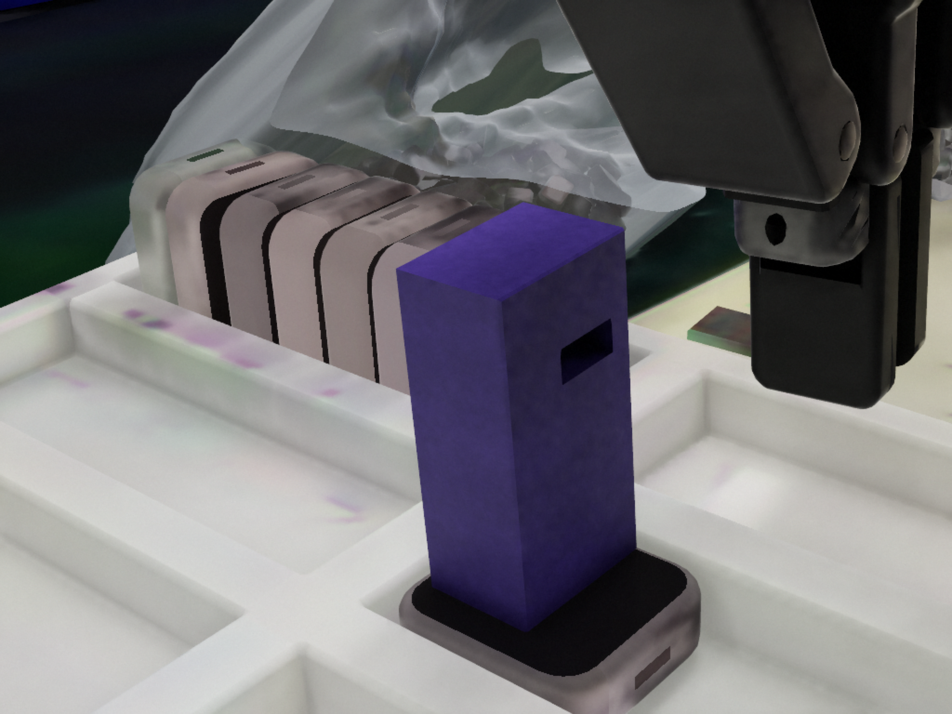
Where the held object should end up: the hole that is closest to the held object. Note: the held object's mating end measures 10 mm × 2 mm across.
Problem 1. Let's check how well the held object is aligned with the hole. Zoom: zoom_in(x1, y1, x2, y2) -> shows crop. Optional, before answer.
zoom_in(540, 190, 820, 470)
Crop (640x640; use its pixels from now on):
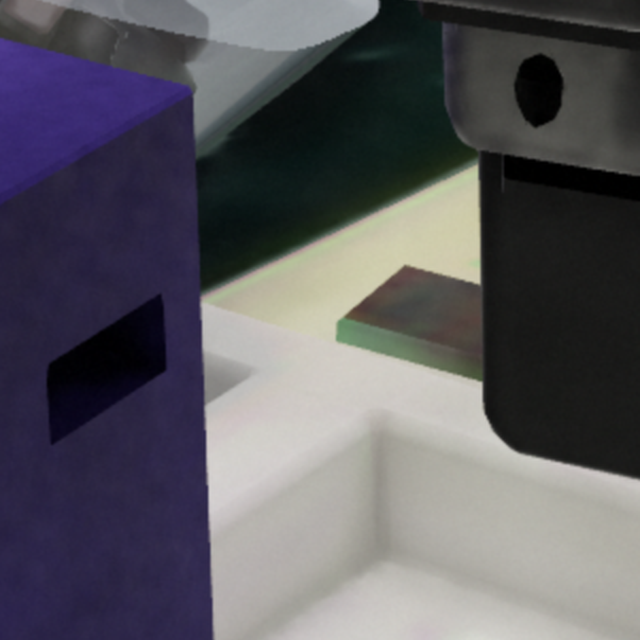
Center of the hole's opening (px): (107, 367)
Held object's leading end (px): (369, 301)
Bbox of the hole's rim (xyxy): [45, 291, 166, 446]
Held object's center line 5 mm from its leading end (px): (429, 317)
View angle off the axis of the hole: 56°
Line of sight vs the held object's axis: 65°
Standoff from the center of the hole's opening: 2.39 cm
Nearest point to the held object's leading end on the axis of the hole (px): (358, 447)
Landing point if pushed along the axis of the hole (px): (114, 228)

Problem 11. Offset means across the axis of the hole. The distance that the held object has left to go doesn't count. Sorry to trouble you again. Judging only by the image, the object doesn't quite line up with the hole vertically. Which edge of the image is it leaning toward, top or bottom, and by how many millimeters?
Top, 10.7 mm

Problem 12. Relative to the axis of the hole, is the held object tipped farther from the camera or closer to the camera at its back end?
Farther

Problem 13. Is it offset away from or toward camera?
Toward

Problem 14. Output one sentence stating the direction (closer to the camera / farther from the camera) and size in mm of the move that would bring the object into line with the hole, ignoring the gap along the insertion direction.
Move it 4.9 mm farther from the camera.
